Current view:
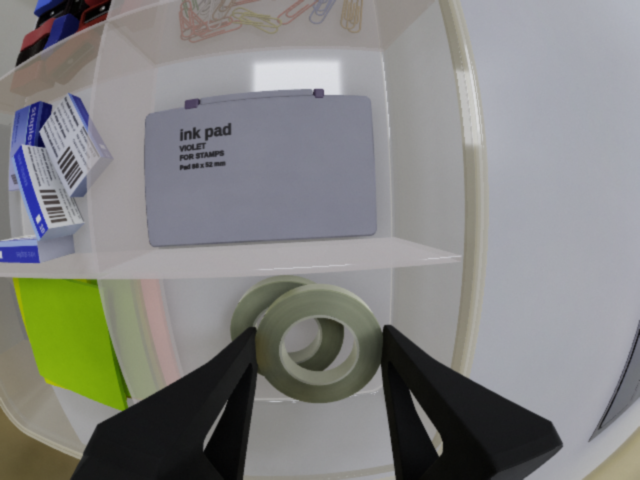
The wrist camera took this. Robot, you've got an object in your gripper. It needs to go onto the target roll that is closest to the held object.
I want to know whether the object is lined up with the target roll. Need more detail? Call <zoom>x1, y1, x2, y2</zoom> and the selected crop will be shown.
<zoom>190, 210, 460, 480</zoom>
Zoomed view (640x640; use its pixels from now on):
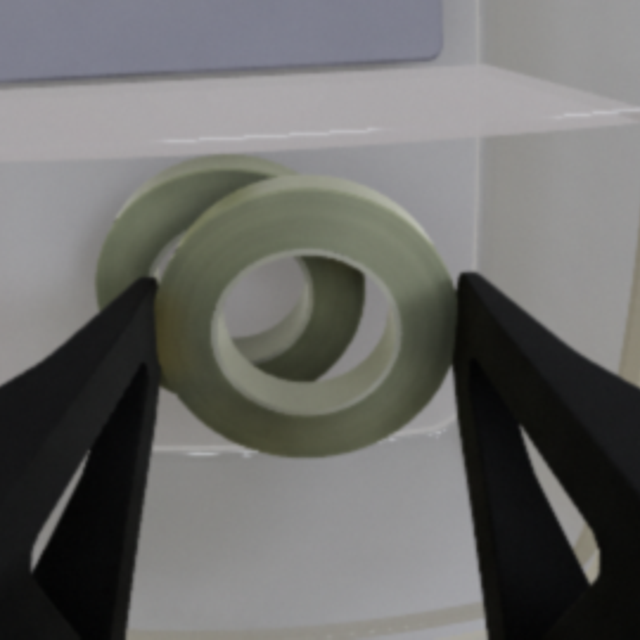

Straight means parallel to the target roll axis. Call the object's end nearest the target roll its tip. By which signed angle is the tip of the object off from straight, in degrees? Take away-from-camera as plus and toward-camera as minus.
+4°

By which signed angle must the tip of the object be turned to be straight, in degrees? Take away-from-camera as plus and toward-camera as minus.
-4°

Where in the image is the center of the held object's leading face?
[305, 312]

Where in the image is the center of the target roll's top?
[229, 298]

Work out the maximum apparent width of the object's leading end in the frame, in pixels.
284

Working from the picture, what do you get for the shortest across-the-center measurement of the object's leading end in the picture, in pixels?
254

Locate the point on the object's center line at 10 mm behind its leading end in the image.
[306, 336]

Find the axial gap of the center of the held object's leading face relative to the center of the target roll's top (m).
0.0068

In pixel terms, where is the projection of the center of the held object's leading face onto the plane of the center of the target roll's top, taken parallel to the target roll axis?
[303, 295]
